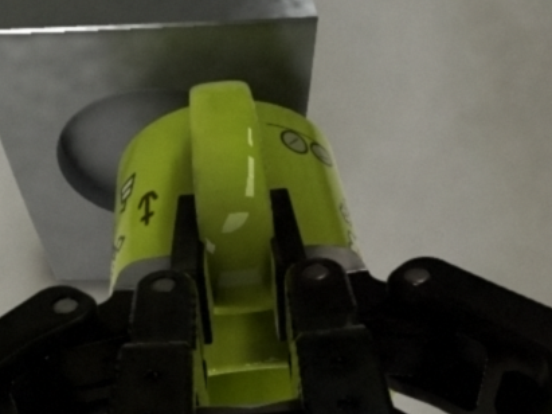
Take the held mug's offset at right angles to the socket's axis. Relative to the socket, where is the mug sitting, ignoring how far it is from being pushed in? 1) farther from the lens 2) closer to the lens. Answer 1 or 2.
2

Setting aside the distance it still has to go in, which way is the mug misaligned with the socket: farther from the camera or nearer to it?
Nearer

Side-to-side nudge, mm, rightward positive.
-27.3 mm

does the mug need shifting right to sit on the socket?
no

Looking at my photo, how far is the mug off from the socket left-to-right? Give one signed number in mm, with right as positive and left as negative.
+27.3 mm
